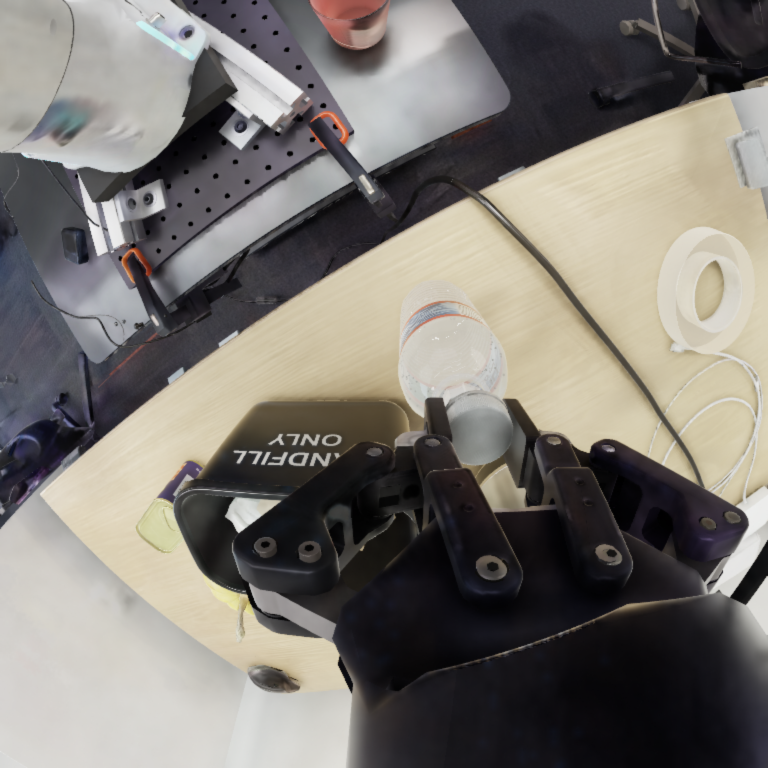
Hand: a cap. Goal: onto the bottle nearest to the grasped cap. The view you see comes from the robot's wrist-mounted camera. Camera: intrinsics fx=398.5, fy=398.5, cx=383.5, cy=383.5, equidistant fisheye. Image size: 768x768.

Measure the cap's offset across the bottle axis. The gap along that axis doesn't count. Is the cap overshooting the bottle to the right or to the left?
right

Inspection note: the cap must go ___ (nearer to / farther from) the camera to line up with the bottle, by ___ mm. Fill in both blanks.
Farther from, 10.6 mm

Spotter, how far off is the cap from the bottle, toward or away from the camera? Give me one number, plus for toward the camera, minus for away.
+10.6 mm
